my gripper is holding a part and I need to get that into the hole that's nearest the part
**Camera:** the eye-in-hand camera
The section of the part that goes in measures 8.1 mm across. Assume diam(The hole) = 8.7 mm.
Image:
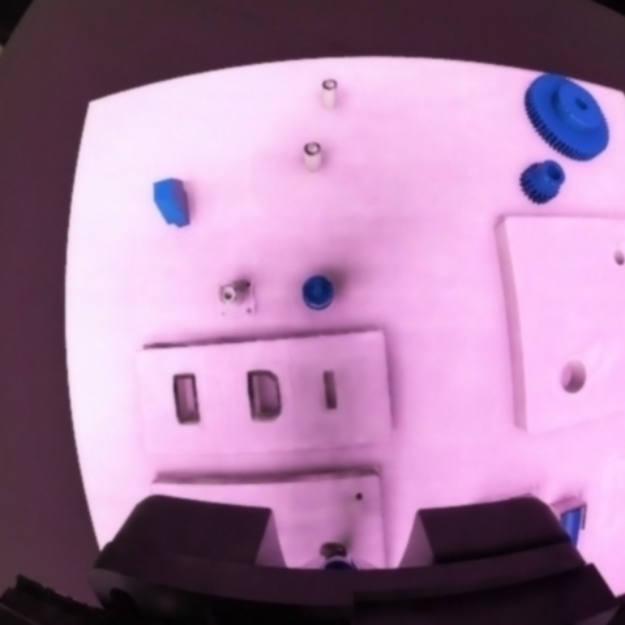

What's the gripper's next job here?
Tilt the part's tail end 17 degrees away from the viewer, pivoting on its leading end. Move the part 1.9 mm to the left. Then slide it straight in.
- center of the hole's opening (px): (333, 553)
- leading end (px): (337, 557)
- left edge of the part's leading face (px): (328, 558)
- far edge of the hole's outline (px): (333, 560)
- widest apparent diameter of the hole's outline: 19 px
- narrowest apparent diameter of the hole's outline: 15 px
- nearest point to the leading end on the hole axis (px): (333, 557)
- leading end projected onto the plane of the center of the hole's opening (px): (337, 553)
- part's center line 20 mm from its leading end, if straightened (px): (339, 581)
